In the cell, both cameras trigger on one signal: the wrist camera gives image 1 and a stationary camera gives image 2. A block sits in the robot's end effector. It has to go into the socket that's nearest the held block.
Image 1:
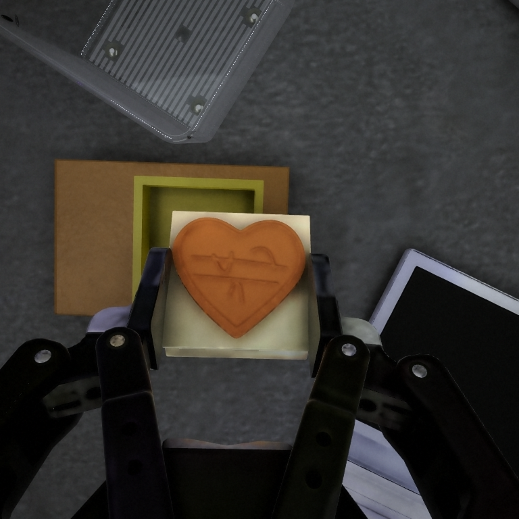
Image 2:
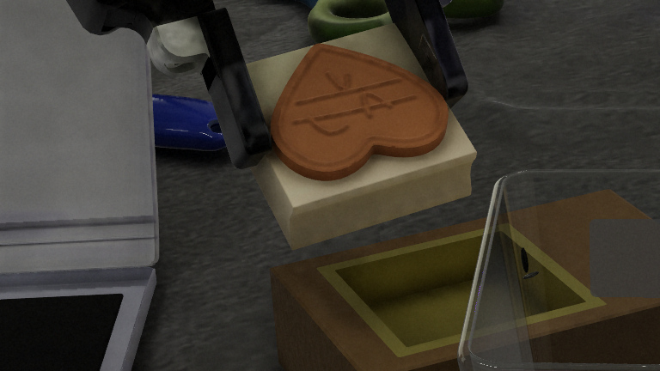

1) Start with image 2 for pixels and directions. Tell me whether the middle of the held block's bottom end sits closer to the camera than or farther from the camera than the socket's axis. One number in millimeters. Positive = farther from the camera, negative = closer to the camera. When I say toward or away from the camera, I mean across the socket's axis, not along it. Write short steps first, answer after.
Leading end at (344,154), socket at (456,285)
Gap along the axis ≈ 38.1 mm
Pushed straight in, it lands at (354,281)
Its miss has a component of 10.7 px farther from the camera
Scale that way ≈ 1.62 px/mm
Offset = 10.7 / 1.62 = 6.6 mm
Answer: 6.6
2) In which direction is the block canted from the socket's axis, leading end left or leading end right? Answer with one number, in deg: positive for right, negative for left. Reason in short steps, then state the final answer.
Leading end at (344,154)
20 mm back along its center line: (347,104)
If it were straight, that would be at (339,84)
The difference has a component of 8.0 px right
At about 3.81 px/mm, that's 8.0 / 3.81 = 2.1 mm
Its tail end leans asin(2.1 / 20) = 6° that way, so its leading end points left
Answer: -6
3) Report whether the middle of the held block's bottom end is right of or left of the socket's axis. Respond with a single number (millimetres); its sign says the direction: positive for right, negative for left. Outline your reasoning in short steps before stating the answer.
Leading end at (344,154), socket at (456,285)
Gap along the axis ≈ 38.1 mm
Pushed straight in, it lands at (354,281)
Its miss has a component of 101.7 px left
Scale that way ≈ 3.64 px/mm
Offset = 101.7 / 3.64 = 27.9 mm
Answer: -27.9
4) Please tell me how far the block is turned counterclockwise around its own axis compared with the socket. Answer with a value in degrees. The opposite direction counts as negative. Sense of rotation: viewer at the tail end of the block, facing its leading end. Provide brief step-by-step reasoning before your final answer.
Across its leading end, its midline runs from (255,180) to (431,128)
Matched to the socket, that would run from (255,179) to (431,130)
So it's rolled about 1° counterclockwise
Answer: 1
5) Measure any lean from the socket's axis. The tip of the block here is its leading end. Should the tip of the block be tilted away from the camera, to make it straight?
No
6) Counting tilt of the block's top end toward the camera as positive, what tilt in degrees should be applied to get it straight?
-27°
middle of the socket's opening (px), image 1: (196,242)
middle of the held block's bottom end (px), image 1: (239,292)
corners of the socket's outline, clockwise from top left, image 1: (142,184), (254,188), (250,300), (140,294)
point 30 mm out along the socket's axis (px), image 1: (183,246)
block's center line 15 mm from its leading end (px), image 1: (239,279)
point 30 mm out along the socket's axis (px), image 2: (451,184)
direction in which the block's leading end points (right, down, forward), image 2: [-0.03, 0.64, 0.77]
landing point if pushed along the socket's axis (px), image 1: (246,279)
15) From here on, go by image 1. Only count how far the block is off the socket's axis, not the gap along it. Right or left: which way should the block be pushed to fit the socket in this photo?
It should be pushed to the left.
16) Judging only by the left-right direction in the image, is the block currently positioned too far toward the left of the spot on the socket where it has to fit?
No
